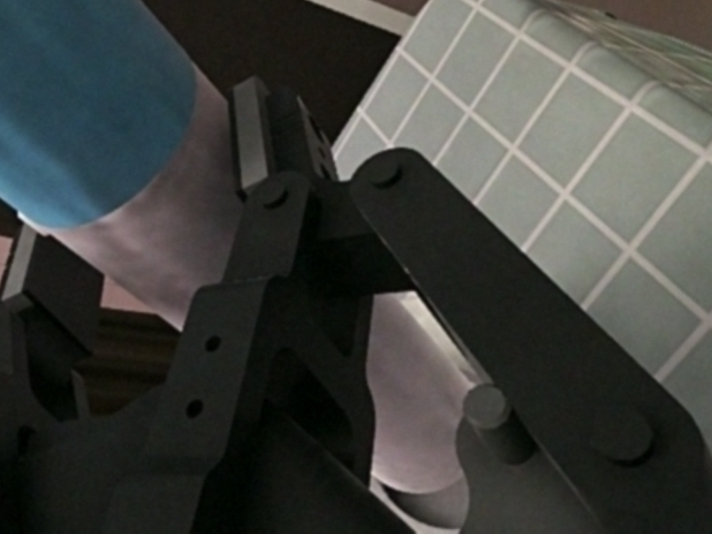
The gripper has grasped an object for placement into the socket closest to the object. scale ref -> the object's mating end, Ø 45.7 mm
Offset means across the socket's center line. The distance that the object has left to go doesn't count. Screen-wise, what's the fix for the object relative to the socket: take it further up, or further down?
Take it further down on the screen.

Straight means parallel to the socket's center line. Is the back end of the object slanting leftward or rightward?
It slants leftward.

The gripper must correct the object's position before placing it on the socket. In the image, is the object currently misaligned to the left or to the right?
To the left
